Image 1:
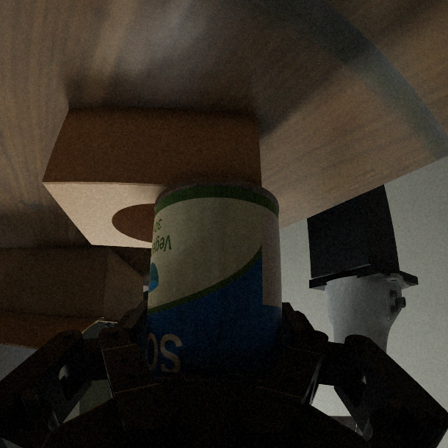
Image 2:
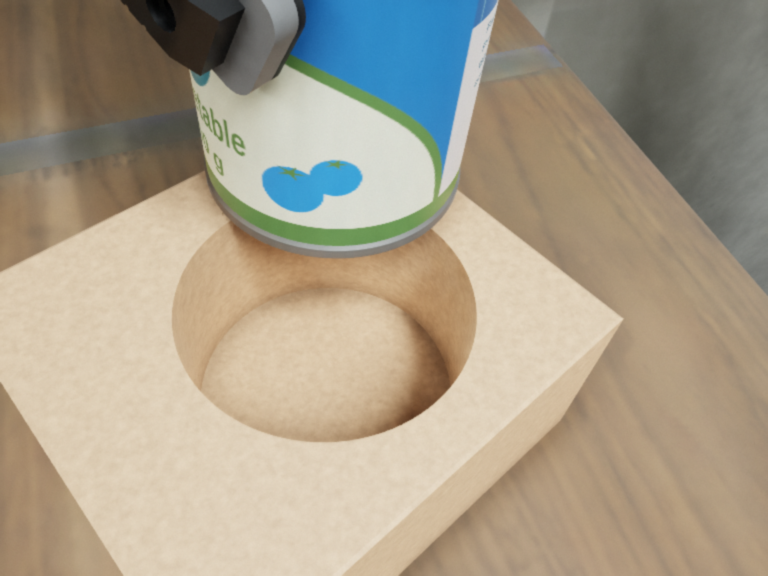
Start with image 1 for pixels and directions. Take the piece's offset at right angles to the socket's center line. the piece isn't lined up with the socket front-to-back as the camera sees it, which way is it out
forward, toward the camera
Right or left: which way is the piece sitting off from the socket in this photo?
right
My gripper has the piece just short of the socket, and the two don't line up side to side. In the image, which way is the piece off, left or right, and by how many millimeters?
Right, 30.3 mm
